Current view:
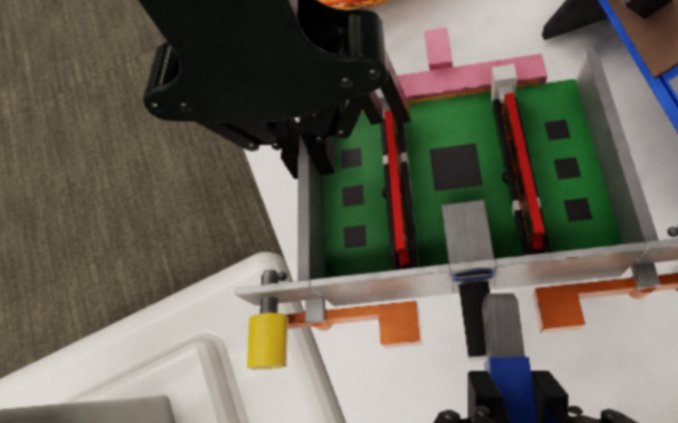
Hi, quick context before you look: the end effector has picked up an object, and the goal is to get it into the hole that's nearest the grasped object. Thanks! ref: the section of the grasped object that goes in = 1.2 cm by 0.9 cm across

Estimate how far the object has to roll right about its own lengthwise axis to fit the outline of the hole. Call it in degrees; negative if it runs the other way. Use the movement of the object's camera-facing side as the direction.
-9
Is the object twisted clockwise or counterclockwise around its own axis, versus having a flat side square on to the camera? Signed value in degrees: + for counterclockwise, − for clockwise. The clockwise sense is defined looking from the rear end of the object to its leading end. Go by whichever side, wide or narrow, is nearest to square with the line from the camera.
-12
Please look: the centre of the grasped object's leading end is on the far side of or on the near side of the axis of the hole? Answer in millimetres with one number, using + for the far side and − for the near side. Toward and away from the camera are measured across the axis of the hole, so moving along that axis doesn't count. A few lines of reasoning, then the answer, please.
Leading end at [498, 295], hole at [473, 275]
Gap along the axis ≈ 8.1 mm
Pushed straight in, it lands at [495, 274]
Its miss has a component of 1.3 px to the far side
Scale that way ≈ 0.65 px/mm
Offset = 1.3 / 0.65 = 2.0 mm
Final answer: 2.0
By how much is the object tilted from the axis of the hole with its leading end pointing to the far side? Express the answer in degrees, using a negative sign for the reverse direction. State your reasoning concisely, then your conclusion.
If it were straight, the object would be seen about 78° from end-on
It's seen about 76° from end-on
Its rear end leans 78 - 76 = 2° to the near side, so its leading end points to the far side
Final answer: 2
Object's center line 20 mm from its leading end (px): [504, 350]
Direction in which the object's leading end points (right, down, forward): [-0.01, -0.88, 0.48]
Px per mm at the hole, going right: 2.6
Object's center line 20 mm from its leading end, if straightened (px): [507, 350]
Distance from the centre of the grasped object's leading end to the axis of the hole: 8.6 mm
